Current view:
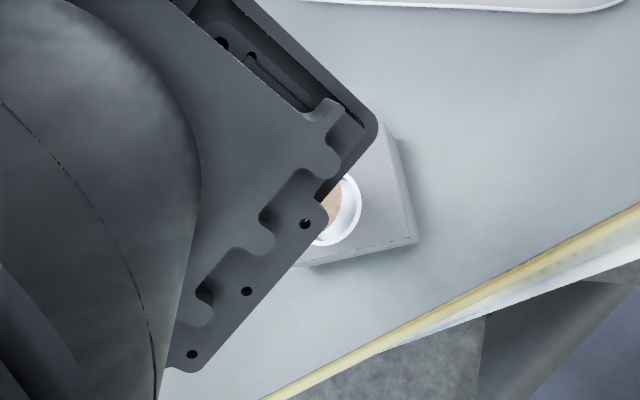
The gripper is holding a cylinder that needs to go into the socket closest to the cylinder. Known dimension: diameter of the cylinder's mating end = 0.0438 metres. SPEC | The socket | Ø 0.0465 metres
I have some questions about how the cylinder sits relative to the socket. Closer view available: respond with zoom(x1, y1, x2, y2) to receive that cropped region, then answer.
zoom(250, 150, 410, 310)
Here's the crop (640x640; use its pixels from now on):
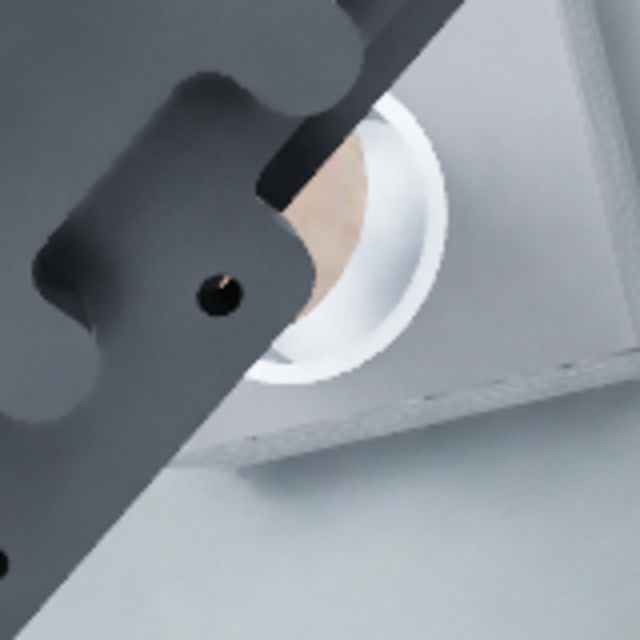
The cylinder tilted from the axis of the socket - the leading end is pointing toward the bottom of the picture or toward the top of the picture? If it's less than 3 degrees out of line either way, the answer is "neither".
neither
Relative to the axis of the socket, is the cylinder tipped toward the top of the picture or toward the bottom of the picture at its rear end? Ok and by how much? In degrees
Up, 1 degree
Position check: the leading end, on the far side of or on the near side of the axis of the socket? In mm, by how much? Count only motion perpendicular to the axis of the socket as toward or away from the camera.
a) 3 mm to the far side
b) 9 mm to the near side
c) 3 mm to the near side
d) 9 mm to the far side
c
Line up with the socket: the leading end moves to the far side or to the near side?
Far side
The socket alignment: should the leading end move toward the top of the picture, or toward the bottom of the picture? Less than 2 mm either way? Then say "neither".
neither
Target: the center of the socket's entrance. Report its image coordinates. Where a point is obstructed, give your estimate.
x=292, y=223
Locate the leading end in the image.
x=229, y=199
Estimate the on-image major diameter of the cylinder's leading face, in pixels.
297 px
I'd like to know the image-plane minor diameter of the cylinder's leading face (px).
261 px
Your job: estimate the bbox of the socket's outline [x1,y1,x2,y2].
[167, 85, 426, 363]
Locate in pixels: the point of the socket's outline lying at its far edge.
x=178, y=177
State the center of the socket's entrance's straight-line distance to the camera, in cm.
25.6 cm
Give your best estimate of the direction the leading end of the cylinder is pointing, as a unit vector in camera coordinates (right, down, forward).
[0.41, 0.19, 0.89]
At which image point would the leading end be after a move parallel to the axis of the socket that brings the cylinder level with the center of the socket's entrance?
x=305, y=229
